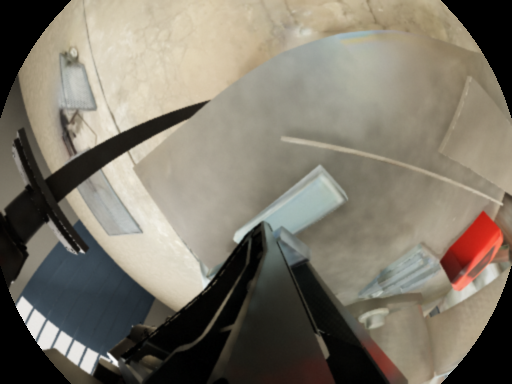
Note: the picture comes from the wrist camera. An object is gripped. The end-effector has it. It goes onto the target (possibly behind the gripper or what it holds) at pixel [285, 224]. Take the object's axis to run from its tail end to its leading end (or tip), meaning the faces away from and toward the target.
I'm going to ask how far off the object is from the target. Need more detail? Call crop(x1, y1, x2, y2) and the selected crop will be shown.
crop(90, 60, 380, 350)
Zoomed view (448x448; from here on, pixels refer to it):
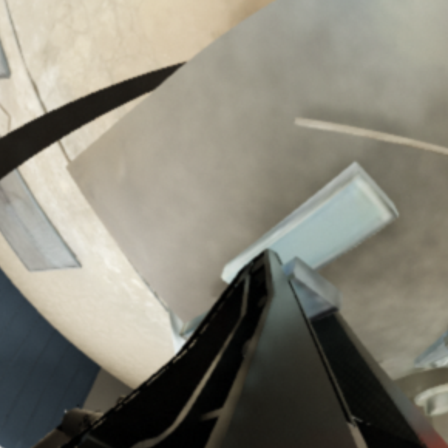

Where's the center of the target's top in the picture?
(302, 253)

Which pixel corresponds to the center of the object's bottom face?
(249, 313)

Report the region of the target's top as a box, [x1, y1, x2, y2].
[220, 171, 401, 305]

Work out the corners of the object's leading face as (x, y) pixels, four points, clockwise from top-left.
(184, 322), (296, 255), (342, 292), (221, 345)

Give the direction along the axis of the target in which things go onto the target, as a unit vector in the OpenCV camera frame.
[0.15, -0.55, 0.82]

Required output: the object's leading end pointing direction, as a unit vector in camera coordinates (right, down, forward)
[0.23, -0.54, 0.81]

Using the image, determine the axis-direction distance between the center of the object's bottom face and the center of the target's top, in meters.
0.0098

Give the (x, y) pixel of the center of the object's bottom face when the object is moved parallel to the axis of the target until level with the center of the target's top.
(253, 291)

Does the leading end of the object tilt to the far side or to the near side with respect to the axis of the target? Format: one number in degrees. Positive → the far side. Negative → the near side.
-1

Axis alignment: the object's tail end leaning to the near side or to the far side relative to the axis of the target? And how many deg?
1° to the far side

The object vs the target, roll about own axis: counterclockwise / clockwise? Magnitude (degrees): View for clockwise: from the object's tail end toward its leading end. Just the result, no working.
1° counterclockwise

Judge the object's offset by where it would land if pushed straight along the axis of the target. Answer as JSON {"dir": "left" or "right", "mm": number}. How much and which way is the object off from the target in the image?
{"dir": "left", "mm": 13.9}

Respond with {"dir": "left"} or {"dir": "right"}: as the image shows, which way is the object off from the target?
{"dir": "left"}

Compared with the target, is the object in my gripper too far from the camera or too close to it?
It's too far from the camera.

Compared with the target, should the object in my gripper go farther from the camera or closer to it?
It should go closer to the camera.
